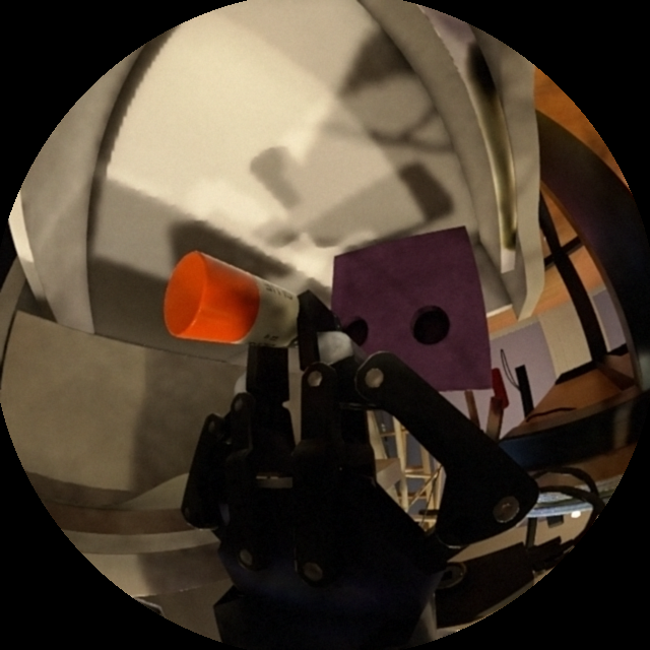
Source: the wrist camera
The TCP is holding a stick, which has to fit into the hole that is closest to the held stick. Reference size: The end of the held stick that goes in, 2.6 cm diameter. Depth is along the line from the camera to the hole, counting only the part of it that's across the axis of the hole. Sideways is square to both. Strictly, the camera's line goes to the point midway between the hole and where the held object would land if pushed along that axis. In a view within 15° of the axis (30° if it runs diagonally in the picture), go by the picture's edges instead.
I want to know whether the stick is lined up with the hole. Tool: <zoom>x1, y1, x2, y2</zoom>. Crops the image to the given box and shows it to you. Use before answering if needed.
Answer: <zoom>170, 190, 390, 410</zoom>
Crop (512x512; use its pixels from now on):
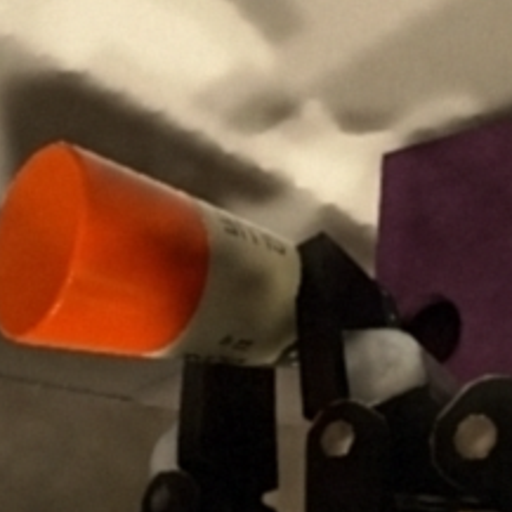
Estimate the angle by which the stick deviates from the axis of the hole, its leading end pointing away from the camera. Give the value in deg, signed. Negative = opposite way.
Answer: 11
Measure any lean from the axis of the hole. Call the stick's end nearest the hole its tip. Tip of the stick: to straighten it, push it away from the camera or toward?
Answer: Toward
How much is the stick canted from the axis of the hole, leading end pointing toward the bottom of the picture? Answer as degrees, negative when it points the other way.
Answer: -5
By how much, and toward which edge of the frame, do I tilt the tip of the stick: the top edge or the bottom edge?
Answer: 5° toward the bottom edge
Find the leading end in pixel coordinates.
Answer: [356, 324]
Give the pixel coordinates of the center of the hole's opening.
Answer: [422, 331]
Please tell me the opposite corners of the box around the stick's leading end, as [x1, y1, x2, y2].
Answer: [314, 277, 401, 373]
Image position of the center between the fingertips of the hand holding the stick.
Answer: [278, 292]
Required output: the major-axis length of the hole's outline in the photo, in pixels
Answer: 84 px
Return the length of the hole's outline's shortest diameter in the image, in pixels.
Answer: 71 px
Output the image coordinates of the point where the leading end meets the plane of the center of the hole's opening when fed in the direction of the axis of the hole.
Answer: [418, 353]
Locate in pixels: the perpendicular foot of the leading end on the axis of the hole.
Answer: [361, 298]
